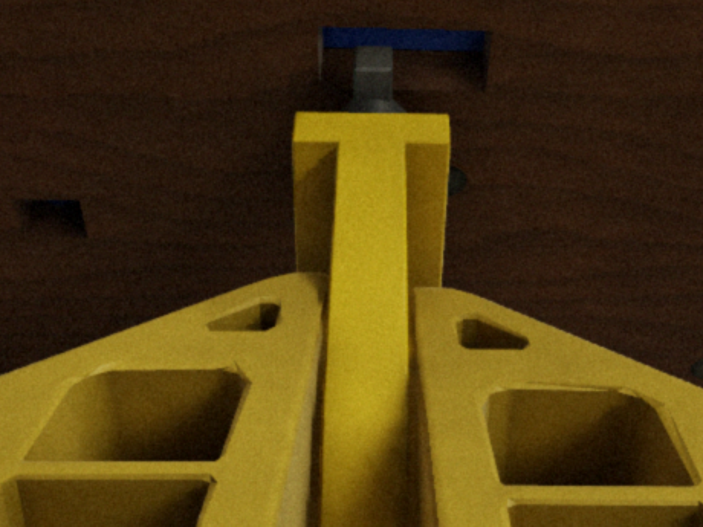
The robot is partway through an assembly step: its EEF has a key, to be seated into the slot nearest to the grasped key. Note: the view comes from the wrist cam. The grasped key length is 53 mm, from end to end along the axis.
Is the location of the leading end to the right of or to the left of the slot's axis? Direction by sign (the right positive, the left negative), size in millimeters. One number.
-3.2
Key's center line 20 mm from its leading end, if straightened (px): (366, 262)
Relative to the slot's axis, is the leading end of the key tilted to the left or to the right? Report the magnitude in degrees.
Left, 1°
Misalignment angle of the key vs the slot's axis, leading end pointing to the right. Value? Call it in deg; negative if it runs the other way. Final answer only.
-1
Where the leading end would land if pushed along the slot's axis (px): (373, 92)
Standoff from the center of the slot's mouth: 1.5 mm
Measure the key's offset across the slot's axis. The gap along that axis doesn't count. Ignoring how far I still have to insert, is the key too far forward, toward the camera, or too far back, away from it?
It's too far back.
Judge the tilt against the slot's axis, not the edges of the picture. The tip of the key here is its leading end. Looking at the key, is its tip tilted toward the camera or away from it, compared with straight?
away
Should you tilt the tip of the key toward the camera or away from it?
toward
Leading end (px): (372, 103)
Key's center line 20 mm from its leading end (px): (369, 246)
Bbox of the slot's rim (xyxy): [318, 27, 491, 90]
